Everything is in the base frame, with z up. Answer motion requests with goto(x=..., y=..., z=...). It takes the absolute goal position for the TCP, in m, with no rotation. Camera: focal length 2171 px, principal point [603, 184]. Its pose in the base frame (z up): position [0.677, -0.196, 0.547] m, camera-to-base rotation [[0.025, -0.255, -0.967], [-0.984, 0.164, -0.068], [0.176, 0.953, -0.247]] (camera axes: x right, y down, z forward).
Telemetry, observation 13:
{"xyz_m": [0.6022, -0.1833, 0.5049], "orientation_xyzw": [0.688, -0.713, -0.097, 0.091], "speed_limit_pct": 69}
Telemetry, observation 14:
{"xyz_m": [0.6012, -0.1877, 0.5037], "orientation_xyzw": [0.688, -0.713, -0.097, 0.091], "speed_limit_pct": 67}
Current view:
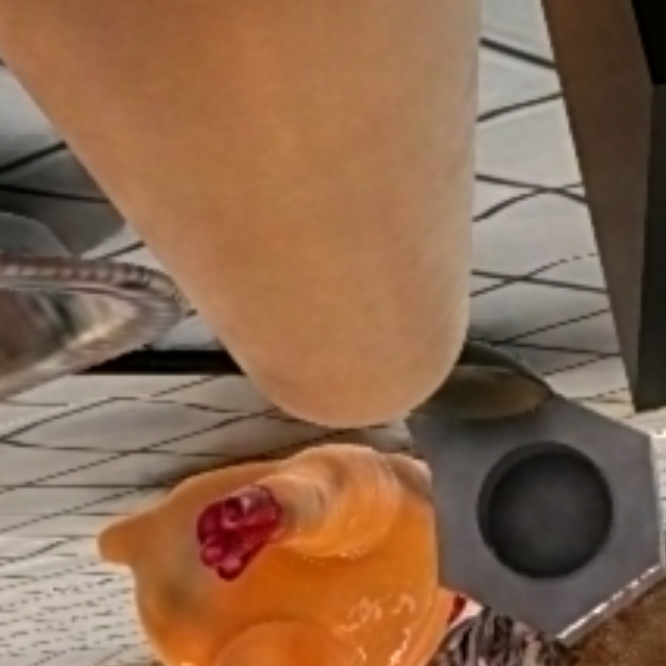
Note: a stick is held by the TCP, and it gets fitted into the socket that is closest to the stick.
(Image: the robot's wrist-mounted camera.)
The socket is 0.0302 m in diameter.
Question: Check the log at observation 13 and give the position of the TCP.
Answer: [0.6022, -0.1833, 0.5049]
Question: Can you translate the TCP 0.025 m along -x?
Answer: goto(x=0.5762, y=-0.1877, z=0.5037)
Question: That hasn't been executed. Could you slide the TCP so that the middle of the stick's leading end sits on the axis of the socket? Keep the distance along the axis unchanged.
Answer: goto(x=0.6012, y=-0.1874, z=0.5039)
